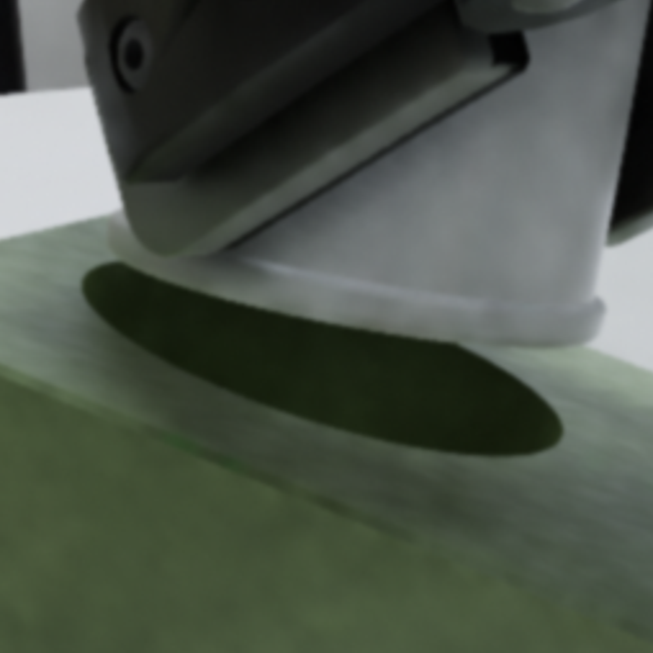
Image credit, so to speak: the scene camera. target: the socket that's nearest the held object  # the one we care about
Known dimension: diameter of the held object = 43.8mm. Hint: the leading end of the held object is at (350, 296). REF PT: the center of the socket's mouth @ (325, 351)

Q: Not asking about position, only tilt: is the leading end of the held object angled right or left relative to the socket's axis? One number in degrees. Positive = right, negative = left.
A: 6

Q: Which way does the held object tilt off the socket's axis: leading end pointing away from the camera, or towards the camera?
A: towards

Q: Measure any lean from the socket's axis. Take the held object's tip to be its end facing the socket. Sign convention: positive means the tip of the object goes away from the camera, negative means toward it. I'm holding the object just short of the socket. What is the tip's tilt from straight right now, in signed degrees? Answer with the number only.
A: -5

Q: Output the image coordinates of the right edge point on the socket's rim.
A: (562, 428)

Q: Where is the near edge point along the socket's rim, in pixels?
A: (303, 418)

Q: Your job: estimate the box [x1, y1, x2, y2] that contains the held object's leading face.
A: [104, 240, 594, 361]

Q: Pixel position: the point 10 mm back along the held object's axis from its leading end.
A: (374, 181)

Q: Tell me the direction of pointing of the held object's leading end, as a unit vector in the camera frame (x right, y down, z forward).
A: [-0.19, 0.92, 0.33]

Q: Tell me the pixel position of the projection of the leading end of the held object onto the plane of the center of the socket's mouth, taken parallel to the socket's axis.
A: (332, 353)

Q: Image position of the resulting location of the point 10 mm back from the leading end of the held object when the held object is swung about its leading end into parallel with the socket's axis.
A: (386, 186)
